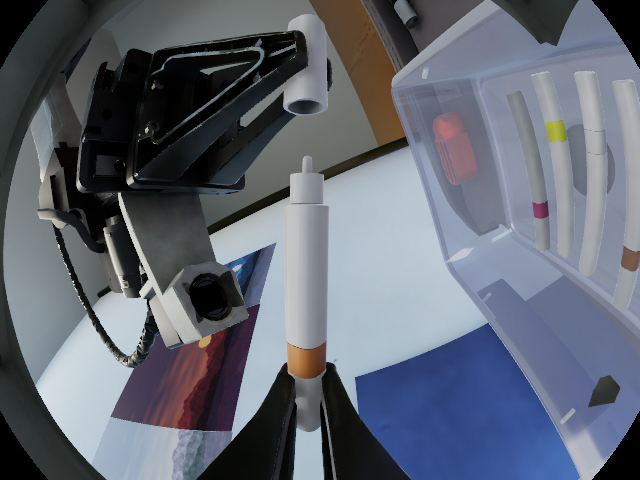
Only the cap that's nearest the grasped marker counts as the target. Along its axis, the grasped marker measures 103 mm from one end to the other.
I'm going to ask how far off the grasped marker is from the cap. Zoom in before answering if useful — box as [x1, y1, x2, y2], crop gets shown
[180, 70, 430, 320]
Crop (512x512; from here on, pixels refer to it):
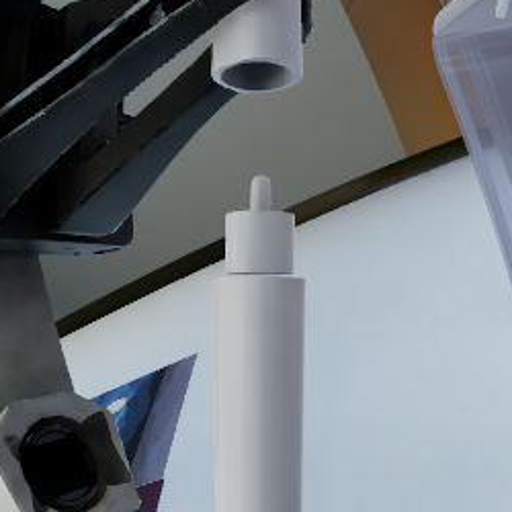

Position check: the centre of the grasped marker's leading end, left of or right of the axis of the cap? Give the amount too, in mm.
right, 0.6 mm
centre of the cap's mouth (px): [257, 76]
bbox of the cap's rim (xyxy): [221, 61, 293, 90]

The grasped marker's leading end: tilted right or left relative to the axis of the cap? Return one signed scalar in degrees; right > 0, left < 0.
1
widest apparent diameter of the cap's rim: 73 px
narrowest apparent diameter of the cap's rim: 29 px
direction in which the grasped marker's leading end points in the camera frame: [0.01, -0.99, -0.10]

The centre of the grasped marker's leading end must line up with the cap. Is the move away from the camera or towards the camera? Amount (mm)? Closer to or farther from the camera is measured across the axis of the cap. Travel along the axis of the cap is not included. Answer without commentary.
towards, 2.5 mm
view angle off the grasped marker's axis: 77 degrees
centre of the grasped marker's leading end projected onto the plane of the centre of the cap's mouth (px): [261, 83]
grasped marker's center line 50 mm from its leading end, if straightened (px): [265, 496]
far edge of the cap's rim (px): [257, 90]
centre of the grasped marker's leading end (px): [261, 175]
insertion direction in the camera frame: [-0.01, -0.99, -0.10]
